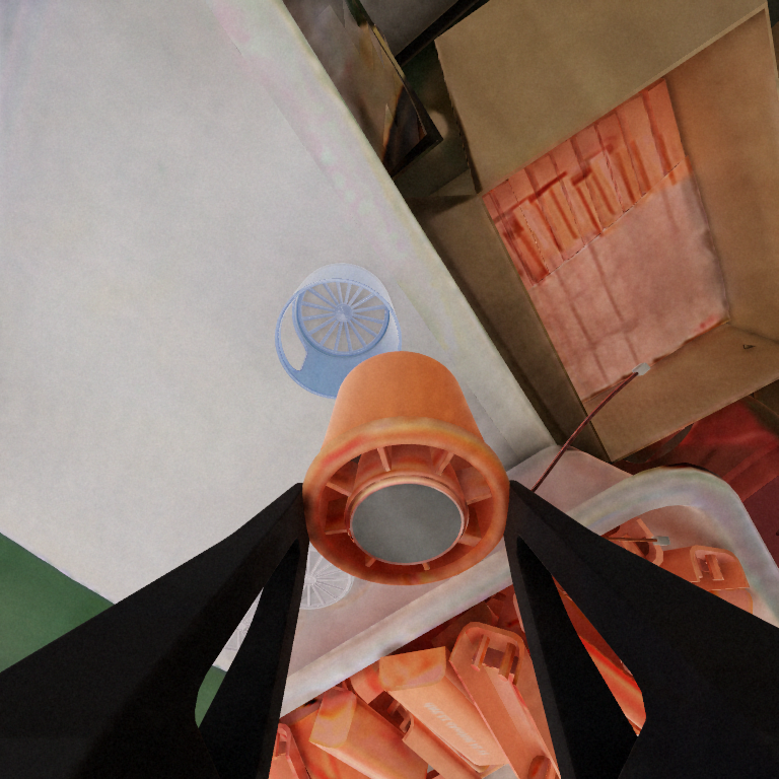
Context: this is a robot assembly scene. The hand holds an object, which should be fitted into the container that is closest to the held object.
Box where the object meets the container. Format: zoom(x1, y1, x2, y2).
zoom(160, 240, 560, 640)
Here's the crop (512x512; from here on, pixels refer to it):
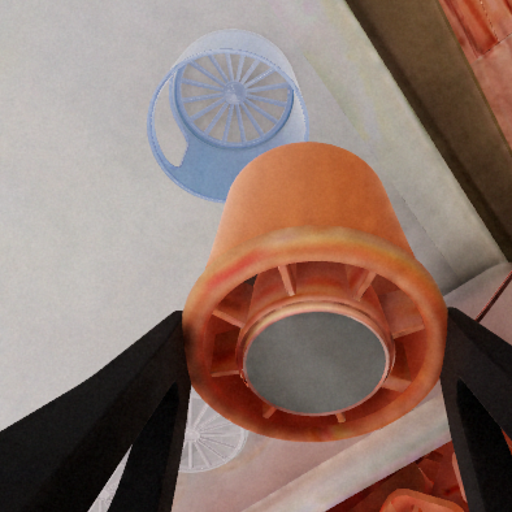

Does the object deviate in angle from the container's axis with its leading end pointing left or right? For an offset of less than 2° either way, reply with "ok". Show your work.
Leading end at (306, 216)
50 mm back along its center line: (314, 334)
If it were straight, that would be at (327, 324)
The difference has a component of 12.8 px left
At about 4.58 px/mm, that's 12.8 / 4.58 = 2.8 mm
Its tail end leans asin(2.8 / 50) = 3° that way, so its leading end points right
So: right

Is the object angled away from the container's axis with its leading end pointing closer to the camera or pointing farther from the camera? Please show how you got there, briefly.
If it were straight, the object would be seen about 28° from end-on
It's seen about 31° from end-on
Its tail end leans 31 - 28 = 3° farther from the camera, so its leading end points closer to the camera
So: closer

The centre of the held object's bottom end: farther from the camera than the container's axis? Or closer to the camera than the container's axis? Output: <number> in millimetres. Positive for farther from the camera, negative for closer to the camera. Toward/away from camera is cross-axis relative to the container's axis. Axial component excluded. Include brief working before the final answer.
Leading end at (306, 216), container at (229, 131)
Gap along the axis ≈ 34.4 mm
Pushed straight in, it lands at (298, 172)
Its miss has a component of 43.1 px farther from the camera
Scale that way ≈ 2.65 px/mm
Offset = 43.1 / 2.65 = 16.3 mm
So: 16.3
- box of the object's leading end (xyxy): [225, 141, 388, 281]
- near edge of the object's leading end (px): (306, 140)
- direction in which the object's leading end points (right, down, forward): [-0.01, -0.47, 0.88]
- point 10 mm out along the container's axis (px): (227, 141)
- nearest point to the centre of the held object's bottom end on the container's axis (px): (223, 169)
